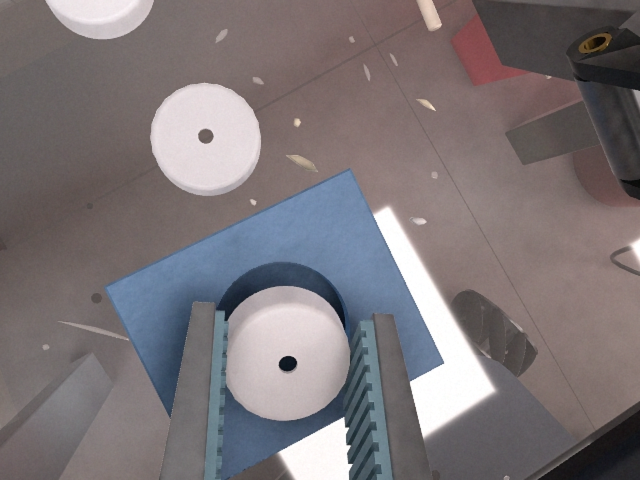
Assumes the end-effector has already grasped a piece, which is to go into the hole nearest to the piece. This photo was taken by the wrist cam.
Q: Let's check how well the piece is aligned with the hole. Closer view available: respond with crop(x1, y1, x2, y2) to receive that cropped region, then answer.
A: crop(140, 190, 430, 480)
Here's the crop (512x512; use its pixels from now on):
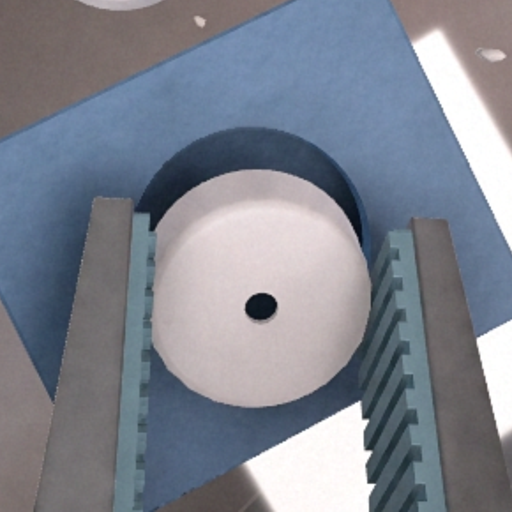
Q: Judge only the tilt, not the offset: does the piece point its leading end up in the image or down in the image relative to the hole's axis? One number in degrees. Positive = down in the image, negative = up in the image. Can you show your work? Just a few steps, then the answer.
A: Leading end at [253, 274]
10 mm back along its center line: [260, 303]
If it were straight, that would be at [259, 284]
The difference has a component of 19.1 px down in the image
At about 7.69 px/mm, that's 19.1 / 7.69 = 2.5 mm
Its tail end leans asin(2.5 / 10) = 14° that way, so its leading end points up in the image
Final answer: -14
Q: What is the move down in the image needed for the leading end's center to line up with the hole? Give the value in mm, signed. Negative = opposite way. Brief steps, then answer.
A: Leading end at [253, 274], hole at [251, 248]
Gap along the axis ≈ 5.6 mm
Pushed straight in, it lands at [250, 268]
Its miss has a component of 20.4 px down in the image
Scale that way ≈ 6.96 px/mm
Offset = 20.4 / 6.96 = 2.9 mm
Final answer: -2.9
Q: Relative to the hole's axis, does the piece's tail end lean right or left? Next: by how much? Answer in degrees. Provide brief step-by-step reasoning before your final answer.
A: Leading end at [253, 274]
10 mm back along its center line: [260, 303]
If it were straight, that would be at [259, 284]
The difference has a component of 1.3 px right
At about 7.66 px/mm, that's 1.3 / 7.66 = 0.2 mm
Its tail end leans asin(0.2 / 10) = 1° that way, so its leading end points left
Final answer: Right, 1°
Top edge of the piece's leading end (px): [256, 169]
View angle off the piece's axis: 23°
